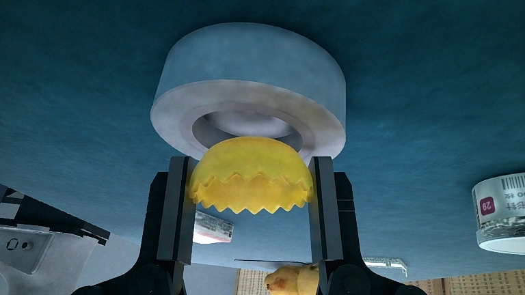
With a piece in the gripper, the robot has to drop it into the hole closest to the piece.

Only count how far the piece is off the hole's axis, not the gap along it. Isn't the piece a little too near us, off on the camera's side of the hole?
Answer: Yes
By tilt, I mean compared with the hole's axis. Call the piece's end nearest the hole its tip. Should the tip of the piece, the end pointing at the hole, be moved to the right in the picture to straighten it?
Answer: Yes
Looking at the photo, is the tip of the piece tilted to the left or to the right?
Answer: To the left.
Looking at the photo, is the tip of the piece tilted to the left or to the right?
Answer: To the left.
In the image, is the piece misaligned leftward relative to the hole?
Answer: No
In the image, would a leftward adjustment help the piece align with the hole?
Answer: Yes
